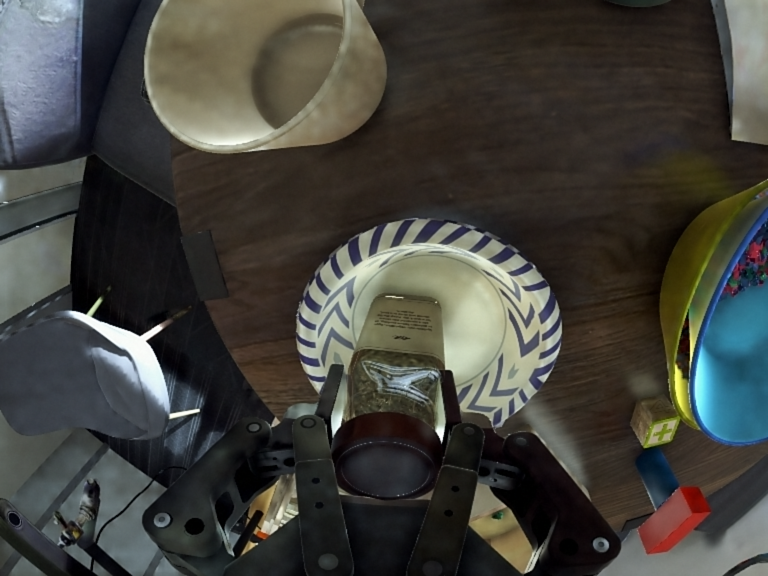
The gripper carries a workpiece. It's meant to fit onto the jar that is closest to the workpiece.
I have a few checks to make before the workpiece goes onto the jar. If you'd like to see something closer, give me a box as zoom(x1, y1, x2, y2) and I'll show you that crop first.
zoom(300, 330, 470, 500)
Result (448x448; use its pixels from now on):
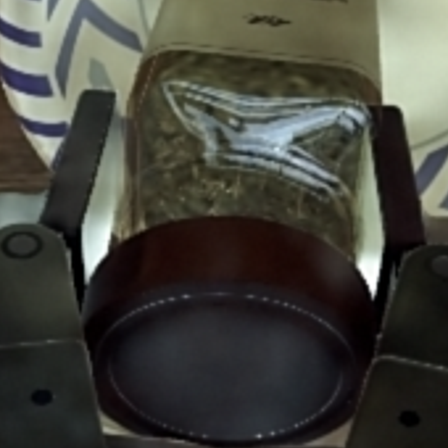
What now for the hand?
Tilt the workpiece's back end 4 degrees left and 2 degrees closer to the camera, pivoting on its leading end. Then guide it straight on.
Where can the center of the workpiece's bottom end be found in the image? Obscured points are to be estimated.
(228, 314)
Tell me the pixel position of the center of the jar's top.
(231, 287)
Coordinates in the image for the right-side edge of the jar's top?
(351, 303)
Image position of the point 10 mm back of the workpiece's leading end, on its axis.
(225, 367)
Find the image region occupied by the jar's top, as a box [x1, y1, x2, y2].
[112, 197, 352, 363]
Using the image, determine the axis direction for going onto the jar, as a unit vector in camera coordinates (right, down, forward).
[0.12, -0.38, 0.92]
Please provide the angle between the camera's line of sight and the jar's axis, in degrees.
46
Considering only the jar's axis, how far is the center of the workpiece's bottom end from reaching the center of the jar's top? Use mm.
6 mm
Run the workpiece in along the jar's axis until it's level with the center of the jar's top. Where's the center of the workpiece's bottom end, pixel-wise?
(233, 285)
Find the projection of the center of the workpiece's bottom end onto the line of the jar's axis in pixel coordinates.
(226, 316)
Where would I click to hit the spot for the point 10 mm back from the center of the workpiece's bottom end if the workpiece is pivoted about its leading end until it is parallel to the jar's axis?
(220, 364)
